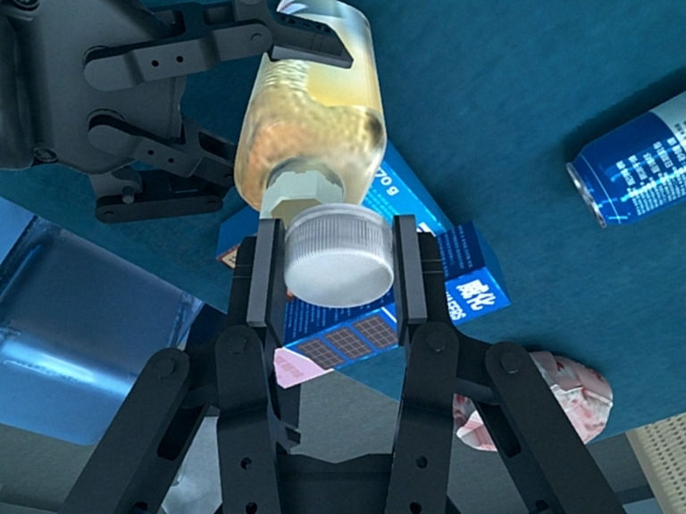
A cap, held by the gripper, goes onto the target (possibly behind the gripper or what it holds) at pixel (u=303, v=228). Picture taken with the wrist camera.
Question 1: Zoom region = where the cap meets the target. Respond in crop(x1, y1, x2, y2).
crop(220, 120, 460, 360)
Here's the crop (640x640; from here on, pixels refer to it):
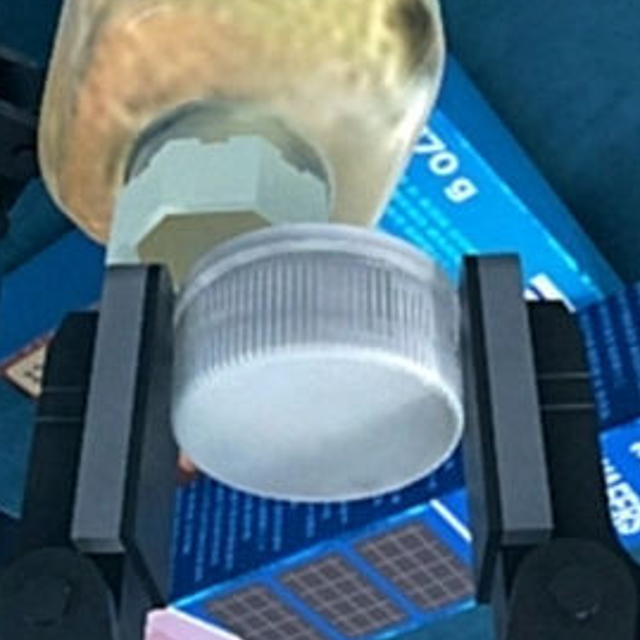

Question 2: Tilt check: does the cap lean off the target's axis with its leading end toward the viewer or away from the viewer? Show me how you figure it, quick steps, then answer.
Leading end at x=317, y=317
10 mm back along its center line: x=317, y=381
If it were straight, that would be at x=318, y=372
The difference has a component of 9.8 px away from the viewer
At about 5.7 px/mm, that's 9.8 / 5.7 = 1.7 mm
Its tail end leans asin(1.7 / 10) = 10° that way, so its leading end points toward the viewer
Answer: Toward

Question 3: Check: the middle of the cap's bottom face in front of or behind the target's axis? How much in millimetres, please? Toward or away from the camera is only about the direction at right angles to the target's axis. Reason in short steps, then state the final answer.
Leading end at x=317, y=317, target at x=222, y=290
Gap along the axis ≈ 7.4 mm
Pushed straight on, it lands at x=316, y=279
Its miss has a component of 13.1 px toward the viewer
Scale that way ≈ 5.66 px/mm
Offset = 13.1 / 5.66 = 2.3 mm
Answer: In front, 2.3 mm

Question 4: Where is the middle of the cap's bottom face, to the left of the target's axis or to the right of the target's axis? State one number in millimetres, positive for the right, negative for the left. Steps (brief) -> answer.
Leading end at x=317, y=317, target at x=222, y=290
Gap along the axis ≈ 7.4 mm
Pushed straight on, it lands at x=316, y=279
Its miss has a component of 93.8 px to the right
Scale that way ≈ 7.5 px/mm
Offset = 93.8 / 7.5 = 12.5 mm
Answer: 12.5
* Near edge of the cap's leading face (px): x=325, y=220
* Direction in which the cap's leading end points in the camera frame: [-0.01, -0.82, 0.58]
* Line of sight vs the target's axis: 41°
